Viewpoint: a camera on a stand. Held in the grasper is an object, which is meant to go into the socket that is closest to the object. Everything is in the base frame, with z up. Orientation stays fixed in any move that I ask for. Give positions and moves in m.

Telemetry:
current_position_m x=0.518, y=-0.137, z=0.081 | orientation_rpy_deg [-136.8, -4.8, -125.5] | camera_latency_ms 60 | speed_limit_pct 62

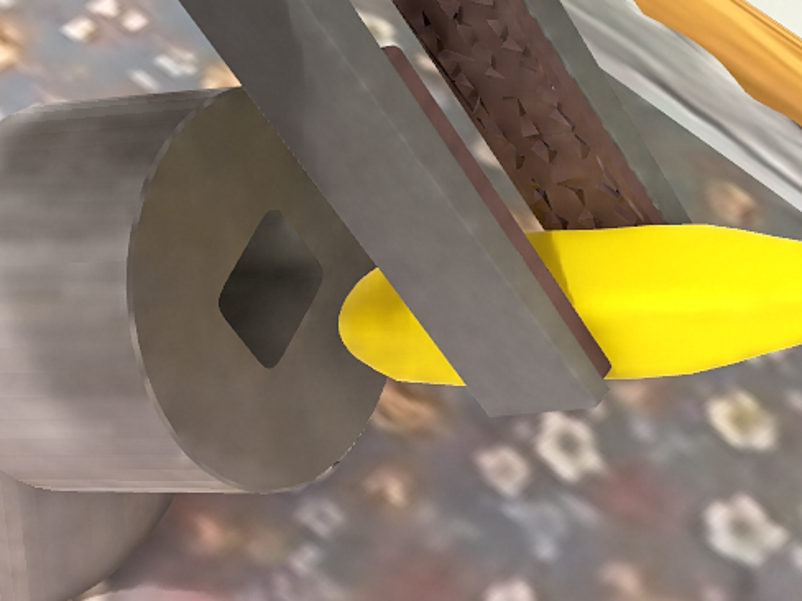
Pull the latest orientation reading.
[-136.8, -4.8, -125.5]
